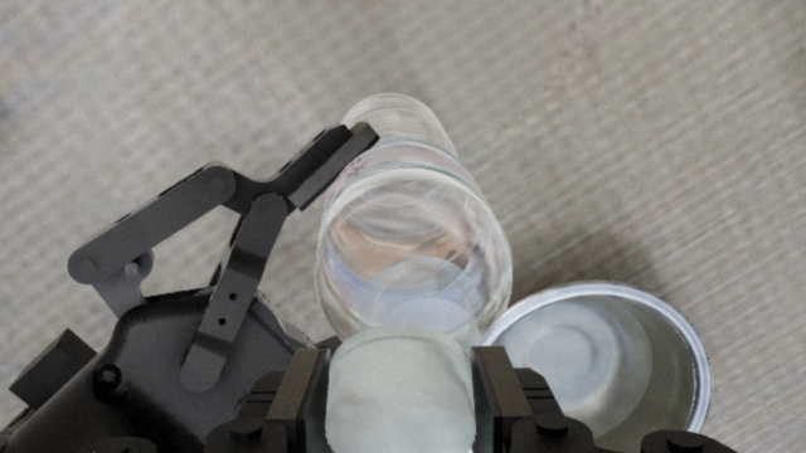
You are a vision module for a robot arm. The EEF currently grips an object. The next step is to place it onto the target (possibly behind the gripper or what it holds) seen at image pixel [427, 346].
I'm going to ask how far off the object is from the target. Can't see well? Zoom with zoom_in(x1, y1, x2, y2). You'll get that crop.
zoom_in(270, 153, 570, 453)
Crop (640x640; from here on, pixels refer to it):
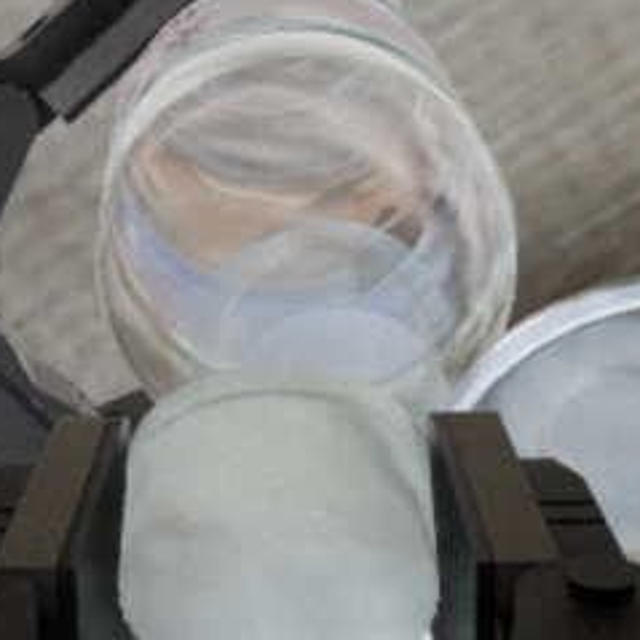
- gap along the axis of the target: 13.1 mm
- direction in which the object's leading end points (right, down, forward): [0.01, -0.63, 0.78]
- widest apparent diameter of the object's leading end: 303 px
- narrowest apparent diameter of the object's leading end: 201 px
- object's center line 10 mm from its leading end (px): (277, 552)
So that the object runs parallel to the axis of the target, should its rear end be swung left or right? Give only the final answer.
right
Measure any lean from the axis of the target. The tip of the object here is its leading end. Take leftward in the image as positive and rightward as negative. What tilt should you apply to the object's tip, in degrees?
6.6°
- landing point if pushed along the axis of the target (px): (271, 407)
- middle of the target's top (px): (336, 412)
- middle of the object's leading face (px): (278, 470)
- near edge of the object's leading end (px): (252, 364)
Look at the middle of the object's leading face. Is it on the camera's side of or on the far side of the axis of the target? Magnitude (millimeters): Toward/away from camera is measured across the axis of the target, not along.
1.7 mm to the camera's side
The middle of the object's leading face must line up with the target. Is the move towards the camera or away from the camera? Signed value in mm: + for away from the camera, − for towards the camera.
1.7
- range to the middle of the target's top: 17.1 cm
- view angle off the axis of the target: 28.6°
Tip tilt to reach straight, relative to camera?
19.5° away from the camera.
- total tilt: 20.6°
